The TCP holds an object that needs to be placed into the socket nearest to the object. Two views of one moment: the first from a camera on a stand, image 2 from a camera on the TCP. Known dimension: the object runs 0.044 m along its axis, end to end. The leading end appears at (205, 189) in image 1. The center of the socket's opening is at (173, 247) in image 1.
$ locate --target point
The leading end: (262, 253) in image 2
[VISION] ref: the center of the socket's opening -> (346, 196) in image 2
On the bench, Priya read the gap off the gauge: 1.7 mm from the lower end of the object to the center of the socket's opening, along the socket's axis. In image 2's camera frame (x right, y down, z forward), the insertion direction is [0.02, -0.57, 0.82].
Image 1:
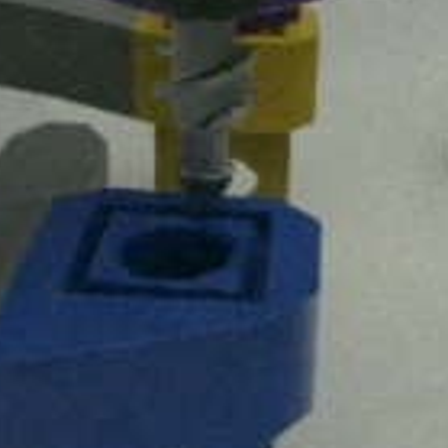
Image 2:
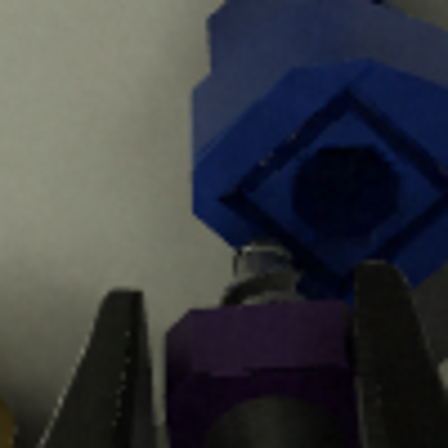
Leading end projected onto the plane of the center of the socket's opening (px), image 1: (205, 202)
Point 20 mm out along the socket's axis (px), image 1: (172, 71)
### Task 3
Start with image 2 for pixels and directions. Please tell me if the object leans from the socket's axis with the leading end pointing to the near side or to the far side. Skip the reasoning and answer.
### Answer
Near side
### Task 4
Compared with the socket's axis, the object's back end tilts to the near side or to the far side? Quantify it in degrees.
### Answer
2° to the far side
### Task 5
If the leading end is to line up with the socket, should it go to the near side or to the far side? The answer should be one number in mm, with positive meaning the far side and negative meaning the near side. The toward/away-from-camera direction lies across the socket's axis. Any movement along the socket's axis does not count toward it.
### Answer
-5.0
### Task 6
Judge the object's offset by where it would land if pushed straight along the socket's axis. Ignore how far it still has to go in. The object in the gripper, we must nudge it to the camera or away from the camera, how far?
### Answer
To the camera, 5.0 mm.
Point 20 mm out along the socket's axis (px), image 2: (362, 296)
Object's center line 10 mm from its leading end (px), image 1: (204, 107)
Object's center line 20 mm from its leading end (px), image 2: (269, 363)
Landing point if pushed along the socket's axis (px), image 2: (261, 245)
